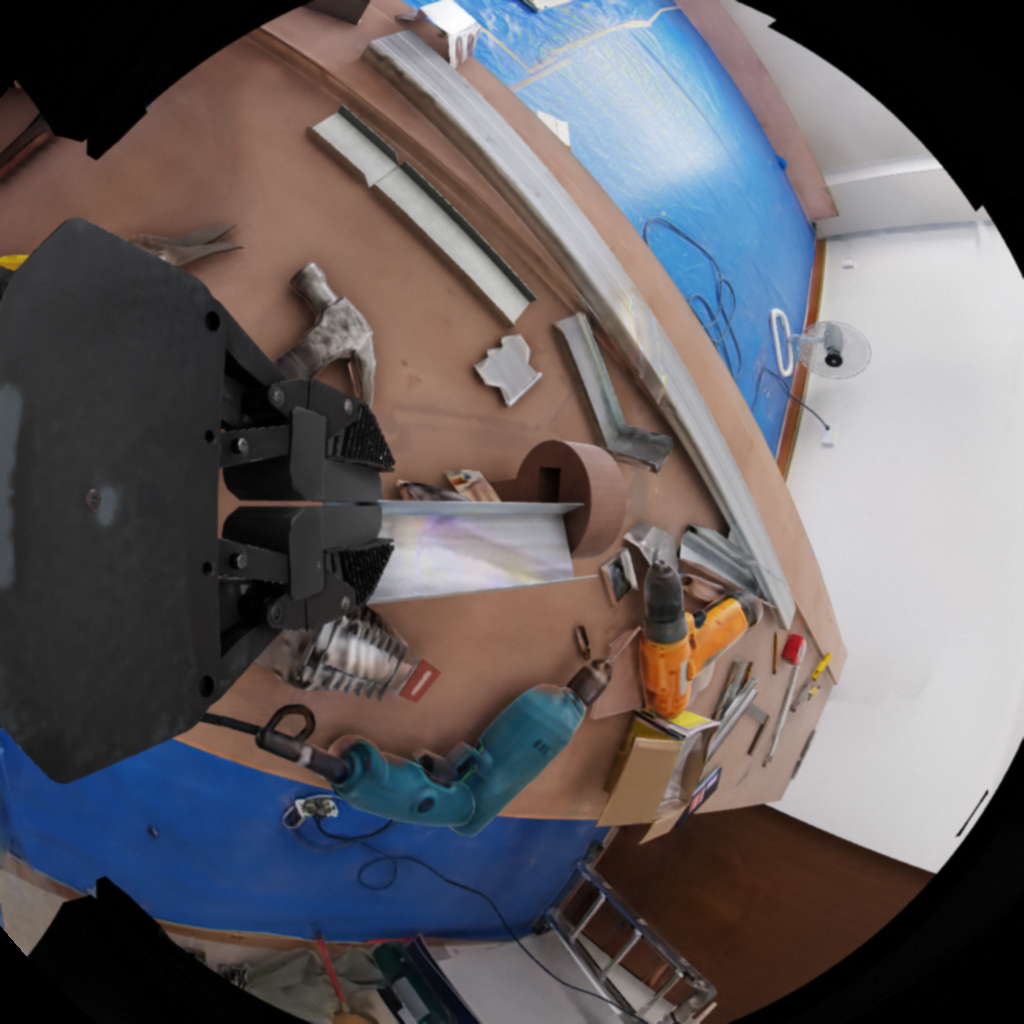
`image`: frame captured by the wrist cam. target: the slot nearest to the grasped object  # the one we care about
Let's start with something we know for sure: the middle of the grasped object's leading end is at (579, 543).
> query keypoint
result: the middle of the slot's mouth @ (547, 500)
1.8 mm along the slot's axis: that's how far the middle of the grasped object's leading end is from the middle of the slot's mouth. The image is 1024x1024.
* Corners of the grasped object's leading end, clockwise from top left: (561, 513), (584, 503), (598, 575), (574, 581)
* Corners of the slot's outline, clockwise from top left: (539, 466), (560, 467), (556, 536), (535, 531)
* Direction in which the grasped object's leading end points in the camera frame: [0.81, 0.00, 0.58]
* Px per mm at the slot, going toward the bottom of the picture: 1.5
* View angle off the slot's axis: 50 degrees
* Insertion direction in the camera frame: [0.82, 0.00, 0.58]
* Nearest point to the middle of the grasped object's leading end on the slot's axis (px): (545, 500)
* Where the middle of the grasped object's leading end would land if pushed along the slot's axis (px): (581, 543)
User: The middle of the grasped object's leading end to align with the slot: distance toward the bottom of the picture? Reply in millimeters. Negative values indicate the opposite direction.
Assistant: -27
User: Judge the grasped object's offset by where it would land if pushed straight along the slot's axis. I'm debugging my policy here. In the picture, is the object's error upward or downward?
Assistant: Downward
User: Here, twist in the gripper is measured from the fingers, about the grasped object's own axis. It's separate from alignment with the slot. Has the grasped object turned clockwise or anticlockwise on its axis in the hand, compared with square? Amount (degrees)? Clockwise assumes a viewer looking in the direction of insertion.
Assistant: 17 degrees anticlockwise
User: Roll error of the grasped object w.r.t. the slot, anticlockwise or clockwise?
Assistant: Anticlockwise
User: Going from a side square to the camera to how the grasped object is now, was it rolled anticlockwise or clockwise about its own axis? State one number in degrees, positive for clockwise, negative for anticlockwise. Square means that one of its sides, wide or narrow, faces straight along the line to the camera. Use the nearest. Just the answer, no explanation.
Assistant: -11
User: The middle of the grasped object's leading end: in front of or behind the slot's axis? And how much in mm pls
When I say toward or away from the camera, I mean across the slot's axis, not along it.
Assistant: 31 mm in front
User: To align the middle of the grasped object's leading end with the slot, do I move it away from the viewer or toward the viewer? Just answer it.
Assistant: Away
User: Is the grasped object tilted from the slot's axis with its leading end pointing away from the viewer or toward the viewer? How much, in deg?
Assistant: 0 degrees
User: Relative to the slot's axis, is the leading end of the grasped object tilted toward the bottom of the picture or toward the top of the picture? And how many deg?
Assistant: 0 degrees
